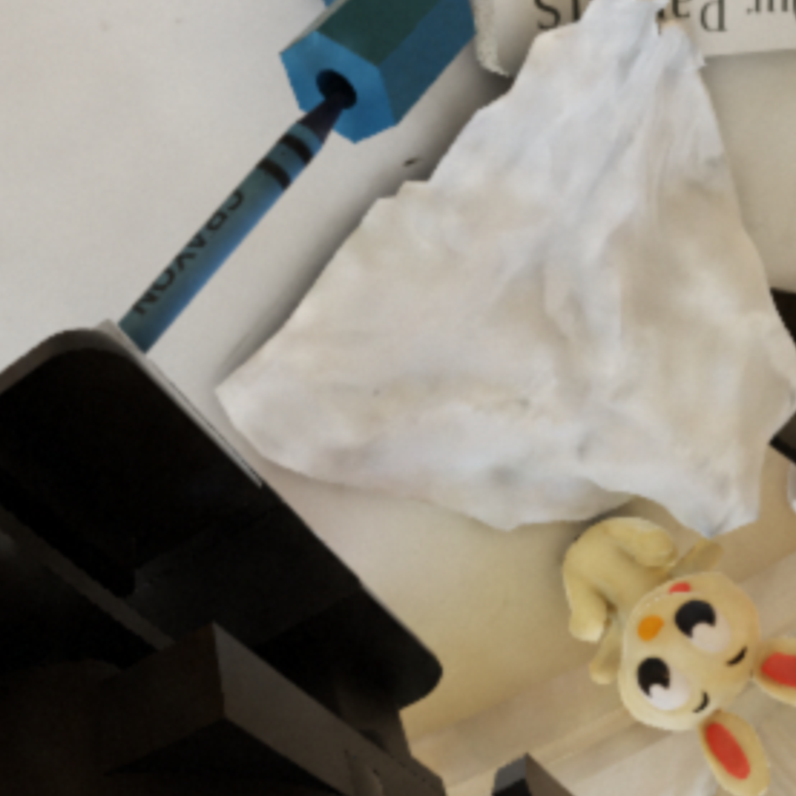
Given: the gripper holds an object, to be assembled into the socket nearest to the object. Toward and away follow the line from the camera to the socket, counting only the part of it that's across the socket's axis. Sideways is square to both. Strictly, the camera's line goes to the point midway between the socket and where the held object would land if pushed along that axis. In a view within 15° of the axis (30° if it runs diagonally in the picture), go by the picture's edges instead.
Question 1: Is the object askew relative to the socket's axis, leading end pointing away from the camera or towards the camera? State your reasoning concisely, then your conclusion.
If it were straight, the object would be seen about 52° from end-on
It's seen about 61° from end-on
Its back end leans 61 - 52 = 9° away from the camera, so its leading end points towards the camera
Answer: Towards
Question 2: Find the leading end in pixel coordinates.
(341, 97)
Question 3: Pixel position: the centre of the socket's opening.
(336, 89)
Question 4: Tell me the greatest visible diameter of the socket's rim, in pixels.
49 px
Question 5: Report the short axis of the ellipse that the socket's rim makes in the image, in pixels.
29 px
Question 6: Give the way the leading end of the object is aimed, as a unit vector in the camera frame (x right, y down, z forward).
[0.63, -0.74, 0.23]
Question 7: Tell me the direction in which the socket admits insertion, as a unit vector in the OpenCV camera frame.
[0.62, -0.69, 0.37]
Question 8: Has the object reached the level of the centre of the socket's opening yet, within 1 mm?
Yes
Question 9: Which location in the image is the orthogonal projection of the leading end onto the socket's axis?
(335, 90)
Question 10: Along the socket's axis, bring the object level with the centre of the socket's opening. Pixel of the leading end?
(342, 96)
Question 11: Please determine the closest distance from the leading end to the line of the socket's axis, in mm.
1.9 mm
